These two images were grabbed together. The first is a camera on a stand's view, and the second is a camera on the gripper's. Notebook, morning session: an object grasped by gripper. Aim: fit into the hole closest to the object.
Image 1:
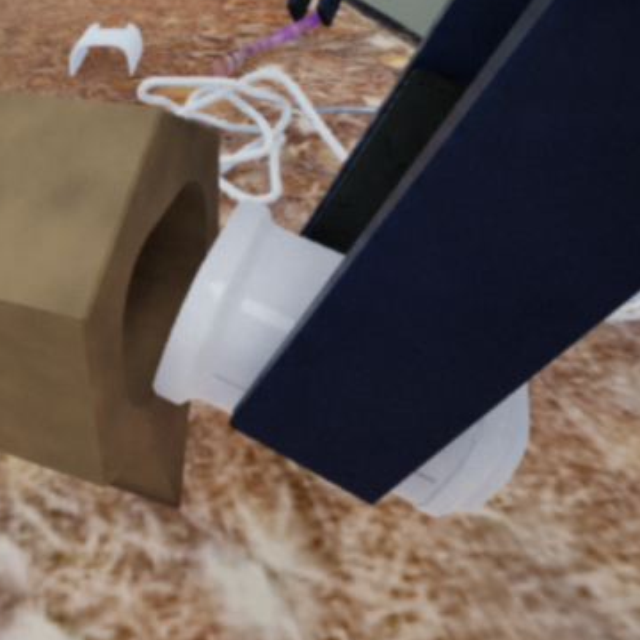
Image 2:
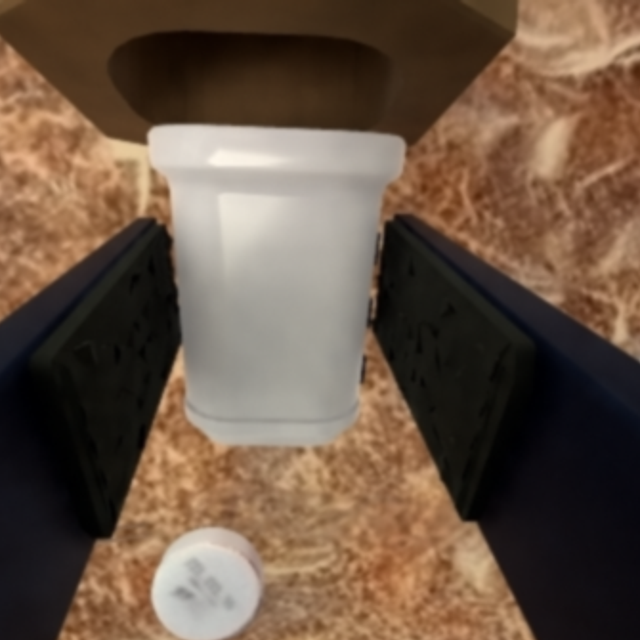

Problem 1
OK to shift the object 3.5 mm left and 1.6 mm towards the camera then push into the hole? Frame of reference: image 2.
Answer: Not yet. Tilt the object's tail end 16.5° towards the camera, pivoting on its leading end. Then make that move, and push it straight in.
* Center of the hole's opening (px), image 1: [170, 290]
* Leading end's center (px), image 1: [199, 291]
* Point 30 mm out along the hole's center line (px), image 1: [323, 322]
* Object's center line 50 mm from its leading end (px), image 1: [444, 404]
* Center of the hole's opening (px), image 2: [258, 101]
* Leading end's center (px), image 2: [278, 135]
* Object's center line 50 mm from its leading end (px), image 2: [273, 382]
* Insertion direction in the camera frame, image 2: [0.01, -0.99, -0.11]
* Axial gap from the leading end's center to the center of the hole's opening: 5.0 mm
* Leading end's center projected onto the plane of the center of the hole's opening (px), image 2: [278, 106]
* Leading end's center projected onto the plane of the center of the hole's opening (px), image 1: [176, 286]
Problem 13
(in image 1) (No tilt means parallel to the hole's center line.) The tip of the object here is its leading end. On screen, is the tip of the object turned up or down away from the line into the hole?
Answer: up
